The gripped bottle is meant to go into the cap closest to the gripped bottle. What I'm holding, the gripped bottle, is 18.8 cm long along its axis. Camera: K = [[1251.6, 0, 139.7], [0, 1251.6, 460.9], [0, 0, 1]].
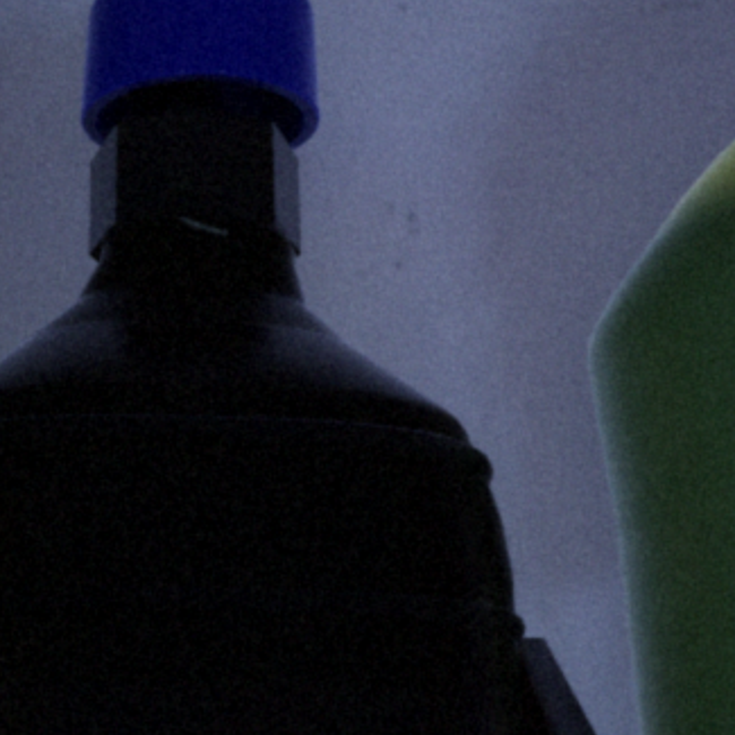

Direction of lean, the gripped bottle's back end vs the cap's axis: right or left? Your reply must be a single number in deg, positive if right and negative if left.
0.4
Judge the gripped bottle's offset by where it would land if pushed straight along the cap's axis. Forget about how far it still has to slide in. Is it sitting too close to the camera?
Yes
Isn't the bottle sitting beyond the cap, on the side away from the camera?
No
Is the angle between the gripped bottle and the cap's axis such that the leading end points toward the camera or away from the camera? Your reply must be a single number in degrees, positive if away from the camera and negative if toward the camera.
7.5
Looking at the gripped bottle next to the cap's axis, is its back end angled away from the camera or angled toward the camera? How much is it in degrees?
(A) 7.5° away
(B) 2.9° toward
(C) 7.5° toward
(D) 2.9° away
C
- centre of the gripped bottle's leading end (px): (194, 159)
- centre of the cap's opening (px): (199, 126)
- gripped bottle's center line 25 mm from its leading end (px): (193, 337)
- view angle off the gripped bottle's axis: 61.0°
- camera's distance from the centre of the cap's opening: 17.8 cm
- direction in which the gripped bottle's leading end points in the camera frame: [0.01, -0.96, 0.27]
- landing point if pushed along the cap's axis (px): (194, 109)
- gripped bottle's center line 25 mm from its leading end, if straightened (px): (192, 344)
